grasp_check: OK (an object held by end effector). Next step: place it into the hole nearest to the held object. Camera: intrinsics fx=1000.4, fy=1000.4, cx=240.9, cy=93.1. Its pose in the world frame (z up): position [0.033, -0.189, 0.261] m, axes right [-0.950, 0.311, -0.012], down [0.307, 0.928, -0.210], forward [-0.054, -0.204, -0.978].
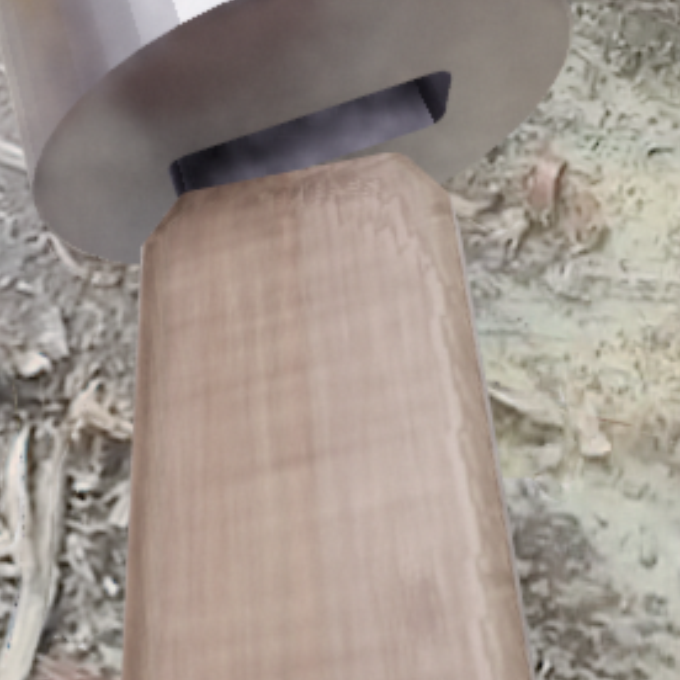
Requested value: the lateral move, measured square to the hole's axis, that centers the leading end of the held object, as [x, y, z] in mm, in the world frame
[-6.2, 2.3, -7.3]
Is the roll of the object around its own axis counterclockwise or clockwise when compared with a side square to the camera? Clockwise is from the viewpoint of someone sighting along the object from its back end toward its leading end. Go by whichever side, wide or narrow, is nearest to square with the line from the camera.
counterclockwise
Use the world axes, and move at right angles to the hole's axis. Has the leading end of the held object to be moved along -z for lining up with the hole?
yes
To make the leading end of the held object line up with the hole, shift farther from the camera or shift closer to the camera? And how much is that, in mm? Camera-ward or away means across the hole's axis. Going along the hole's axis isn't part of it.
8.2 mm farther
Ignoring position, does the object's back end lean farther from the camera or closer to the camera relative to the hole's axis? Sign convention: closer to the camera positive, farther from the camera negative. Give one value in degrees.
10.1
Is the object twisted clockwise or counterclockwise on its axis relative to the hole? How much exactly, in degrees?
10.9 degrees counterclockwise
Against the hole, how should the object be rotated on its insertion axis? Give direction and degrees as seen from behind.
Clockwise 10.9°
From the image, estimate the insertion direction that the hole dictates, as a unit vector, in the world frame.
[0.00, -0.95, -0.31]
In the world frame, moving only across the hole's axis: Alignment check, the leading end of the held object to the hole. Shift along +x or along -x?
-x
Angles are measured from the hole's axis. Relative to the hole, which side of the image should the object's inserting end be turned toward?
Left
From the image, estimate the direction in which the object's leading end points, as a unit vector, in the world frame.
[-0.26, -0.86, -0.43]
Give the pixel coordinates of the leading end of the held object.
[296, 195]
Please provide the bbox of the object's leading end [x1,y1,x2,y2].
[163, 145, 428, 239]
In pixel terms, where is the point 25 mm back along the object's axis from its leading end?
[305, 346]
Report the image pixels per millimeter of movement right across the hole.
5.9
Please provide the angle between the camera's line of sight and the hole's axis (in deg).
64.4
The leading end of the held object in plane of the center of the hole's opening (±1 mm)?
no
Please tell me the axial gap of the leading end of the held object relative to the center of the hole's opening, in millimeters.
11.8
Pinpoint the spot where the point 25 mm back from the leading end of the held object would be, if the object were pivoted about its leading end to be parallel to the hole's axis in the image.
[351, 346]
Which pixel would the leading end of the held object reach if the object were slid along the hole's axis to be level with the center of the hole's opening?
[273, 132]
